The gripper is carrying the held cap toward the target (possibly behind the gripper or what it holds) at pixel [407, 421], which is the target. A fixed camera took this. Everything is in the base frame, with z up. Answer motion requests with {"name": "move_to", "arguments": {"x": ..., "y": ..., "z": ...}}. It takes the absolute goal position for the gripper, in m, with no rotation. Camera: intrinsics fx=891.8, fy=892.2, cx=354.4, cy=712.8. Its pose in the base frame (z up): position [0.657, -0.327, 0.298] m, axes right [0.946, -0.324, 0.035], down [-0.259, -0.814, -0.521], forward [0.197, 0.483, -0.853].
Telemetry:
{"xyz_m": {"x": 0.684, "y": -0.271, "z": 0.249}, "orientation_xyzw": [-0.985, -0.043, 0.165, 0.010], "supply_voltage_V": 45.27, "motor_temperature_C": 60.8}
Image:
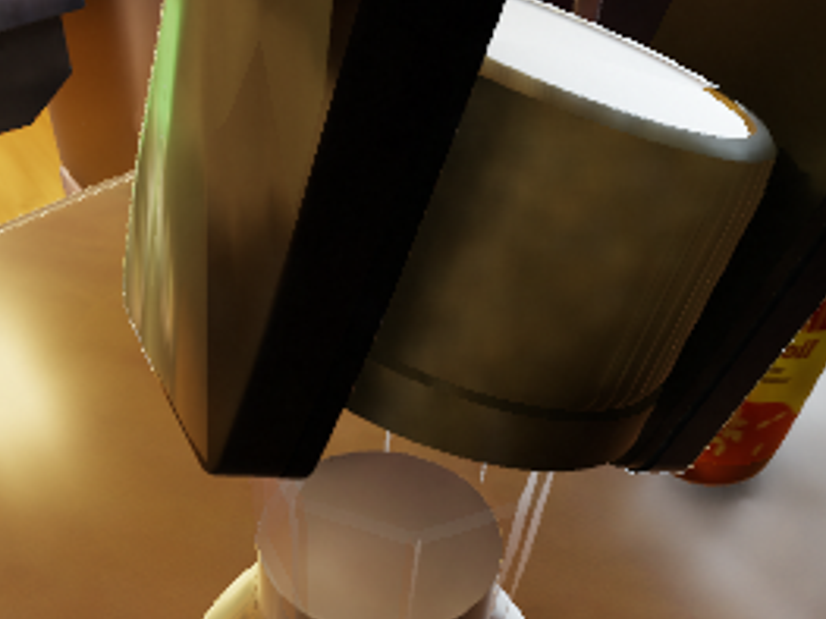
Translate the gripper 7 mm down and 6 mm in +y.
{"name": "move_to", "arguments": {"x": 0.684, "y": -0.265, "z": 0.242}}
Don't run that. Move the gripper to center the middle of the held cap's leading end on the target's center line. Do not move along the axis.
{"name": "move_to", "arguments": {"x": 0.682, "y": -0.270, "z": 0.249}}
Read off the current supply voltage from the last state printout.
45.27 V
